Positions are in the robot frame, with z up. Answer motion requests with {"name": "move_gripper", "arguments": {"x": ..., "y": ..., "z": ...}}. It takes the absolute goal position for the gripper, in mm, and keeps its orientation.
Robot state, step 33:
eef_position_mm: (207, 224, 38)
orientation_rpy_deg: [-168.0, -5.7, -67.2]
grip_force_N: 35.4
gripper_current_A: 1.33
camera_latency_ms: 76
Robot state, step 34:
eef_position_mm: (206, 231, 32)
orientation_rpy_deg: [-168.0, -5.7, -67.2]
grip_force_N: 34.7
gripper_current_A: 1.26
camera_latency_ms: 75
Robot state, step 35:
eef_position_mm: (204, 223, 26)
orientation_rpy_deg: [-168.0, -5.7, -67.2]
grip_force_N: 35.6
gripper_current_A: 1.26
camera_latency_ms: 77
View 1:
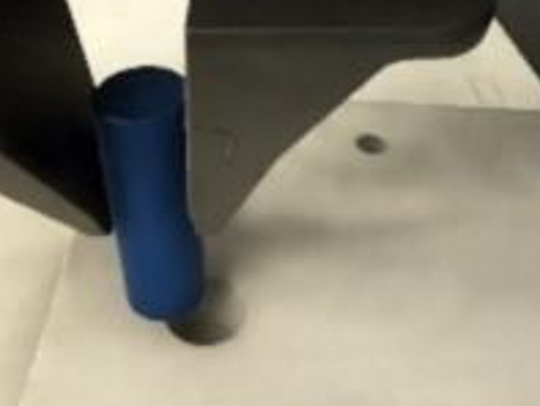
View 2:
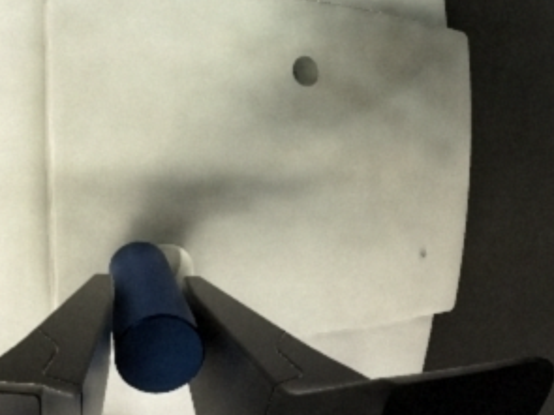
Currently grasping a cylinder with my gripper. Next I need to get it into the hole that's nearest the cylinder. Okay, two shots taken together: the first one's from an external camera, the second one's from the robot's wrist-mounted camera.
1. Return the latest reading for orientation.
[-168.0, -5.7, -67.2]

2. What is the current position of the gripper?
(204, 223, 26)
